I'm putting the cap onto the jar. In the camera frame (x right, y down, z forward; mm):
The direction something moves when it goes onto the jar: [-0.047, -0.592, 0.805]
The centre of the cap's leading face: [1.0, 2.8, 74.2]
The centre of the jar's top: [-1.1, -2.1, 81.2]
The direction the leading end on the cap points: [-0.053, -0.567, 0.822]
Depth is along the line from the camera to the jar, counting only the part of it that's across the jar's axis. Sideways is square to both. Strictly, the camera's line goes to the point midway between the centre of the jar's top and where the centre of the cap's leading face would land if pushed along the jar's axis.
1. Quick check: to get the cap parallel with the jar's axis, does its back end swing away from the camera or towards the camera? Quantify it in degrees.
Away, 2°
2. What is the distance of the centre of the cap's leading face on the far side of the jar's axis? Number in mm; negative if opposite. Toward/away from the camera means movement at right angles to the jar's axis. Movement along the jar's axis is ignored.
0
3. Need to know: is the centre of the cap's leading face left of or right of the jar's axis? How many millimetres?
Right, 2 mm
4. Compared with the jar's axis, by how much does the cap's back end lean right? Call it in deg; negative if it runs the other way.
0
